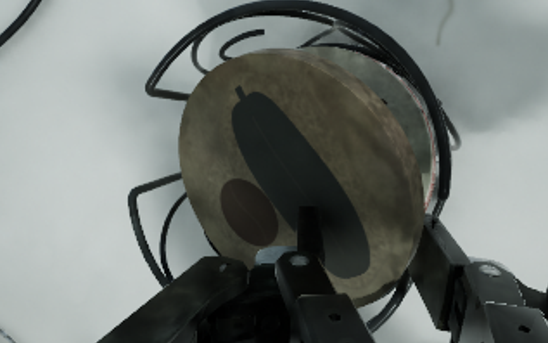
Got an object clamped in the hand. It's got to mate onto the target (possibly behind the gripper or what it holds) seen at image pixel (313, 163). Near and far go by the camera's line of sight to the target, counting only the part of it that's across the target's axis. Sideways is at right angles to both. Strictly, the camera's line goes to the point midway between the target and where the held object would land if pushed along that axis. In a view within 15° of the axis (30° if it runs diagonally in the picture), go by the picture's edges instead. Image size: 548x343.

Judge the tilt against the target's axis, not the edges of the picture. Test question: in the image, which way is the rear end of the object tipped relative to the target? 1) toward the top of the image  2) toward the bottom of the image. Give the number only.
2

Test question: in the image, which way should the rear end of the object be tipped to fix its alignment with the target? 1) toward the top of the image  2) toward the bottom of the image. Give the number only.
1

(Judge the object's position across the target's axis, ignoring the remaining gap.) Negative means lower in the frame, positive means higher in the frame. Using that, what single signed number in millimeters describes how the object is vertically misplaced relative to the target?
-4.2 mm

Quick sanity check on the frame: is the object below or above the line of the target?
Below

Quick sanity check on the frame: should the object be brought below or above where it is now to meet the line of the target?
Above

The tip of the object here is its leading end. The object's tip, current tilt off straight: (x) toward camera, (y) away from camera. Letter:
x

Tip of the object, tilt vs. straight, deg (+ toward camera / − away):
21°

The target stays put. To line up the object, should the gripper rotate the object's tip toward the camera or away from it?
Rotate the tip 21° away from the camera.
